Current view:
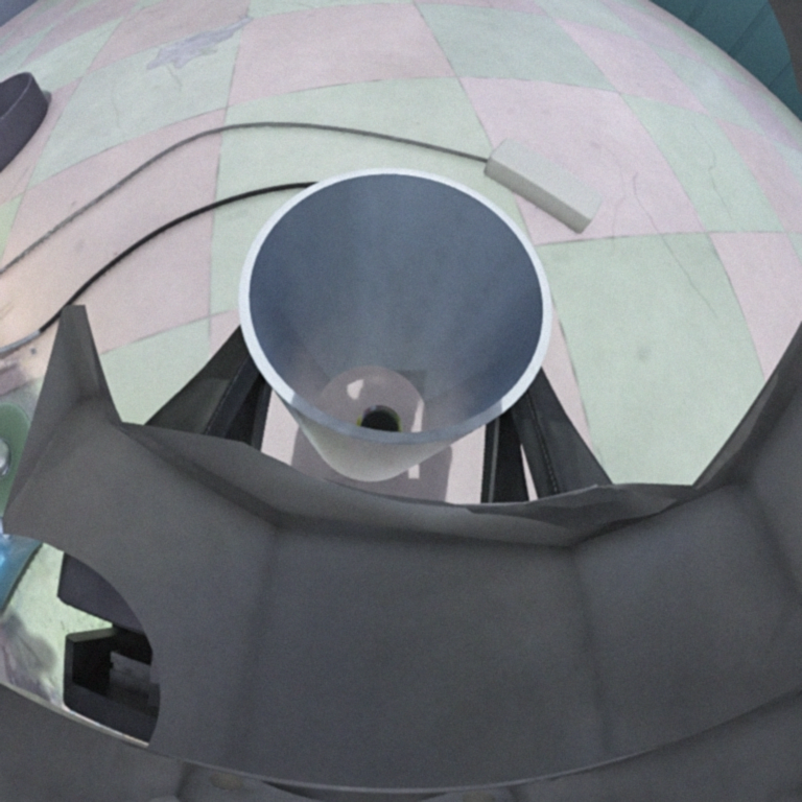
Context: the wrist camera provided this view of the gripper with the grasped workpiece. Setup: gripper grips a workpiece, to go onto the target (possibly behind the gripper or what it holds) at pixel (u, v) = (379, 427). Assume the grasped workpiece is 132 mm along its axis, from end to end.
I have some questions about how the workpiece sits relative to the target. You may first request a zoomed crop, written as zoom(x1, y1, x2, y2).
zoom(280, 340, 440, 500)
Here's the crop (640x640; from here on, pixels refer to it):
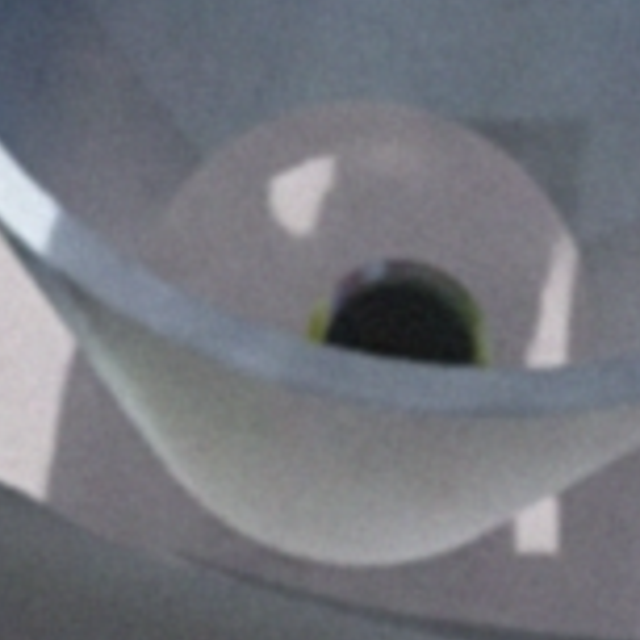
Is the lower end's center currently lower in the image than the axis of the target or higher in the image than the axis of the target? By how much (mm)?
Higher, 3.1 mm
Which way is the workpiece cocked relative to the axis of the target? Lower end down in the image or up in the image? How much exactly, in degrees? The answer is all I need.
0 degrees
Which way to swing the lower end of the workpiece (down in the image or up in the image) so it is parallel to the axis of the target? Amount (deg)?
0 degrees
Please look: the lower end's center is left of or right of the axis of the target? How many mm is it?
Left, 4.5 mm
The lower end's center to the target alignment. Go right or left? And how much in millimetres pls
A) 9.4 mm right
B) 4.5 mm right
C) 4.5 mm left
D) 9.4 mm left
B
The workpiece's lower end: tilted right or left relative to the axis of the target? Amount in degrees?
Left, 1 degree
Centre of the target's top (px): [399, 348]
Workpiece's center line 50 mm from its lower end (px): [385, 215]
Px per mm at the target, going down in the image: 8.0
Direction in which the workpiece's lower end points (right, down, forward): [-0.11, 0.24, 0.96]
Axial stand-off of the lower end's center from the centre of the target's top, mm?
Hard to tell when looking along the axis: probably 0 to 5 mm. A side view would help.
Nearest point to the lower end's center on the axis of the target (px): [400, 345]
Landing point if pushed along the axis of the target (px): [363, 322]
